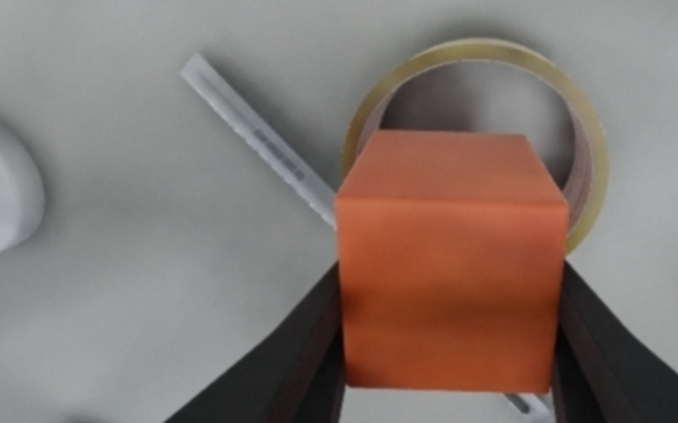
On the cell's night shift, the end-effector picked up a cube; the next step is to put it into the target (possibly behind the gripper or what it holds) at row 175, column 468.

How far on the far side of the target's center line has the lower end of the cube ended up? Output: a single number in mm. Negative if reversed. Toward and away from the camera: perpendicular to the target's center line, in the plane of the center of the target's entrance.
10.2

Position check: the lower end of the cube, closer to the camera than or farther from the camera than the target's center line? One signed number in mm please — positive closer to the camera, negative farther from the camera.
-10.2

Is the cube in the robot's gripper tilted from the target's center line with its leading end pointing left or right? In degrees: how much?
5.8° left

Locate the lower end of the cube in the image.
(447, 204)

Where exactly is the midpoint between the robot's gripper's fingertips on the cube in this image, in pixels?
(449, 267)

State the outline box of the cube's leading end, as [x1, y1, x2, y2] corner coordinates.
[371, 128, 527, 273]

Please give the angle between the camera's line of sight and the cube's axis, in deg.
26.1

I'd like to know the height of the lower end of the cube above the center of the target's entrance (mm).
3.7

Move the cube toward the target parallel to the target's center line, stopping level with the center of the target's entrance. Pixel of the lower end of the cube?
(448, 199)

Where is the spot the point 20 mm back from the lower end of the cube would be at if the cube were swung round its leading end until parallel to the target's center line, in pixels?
(439, 235)
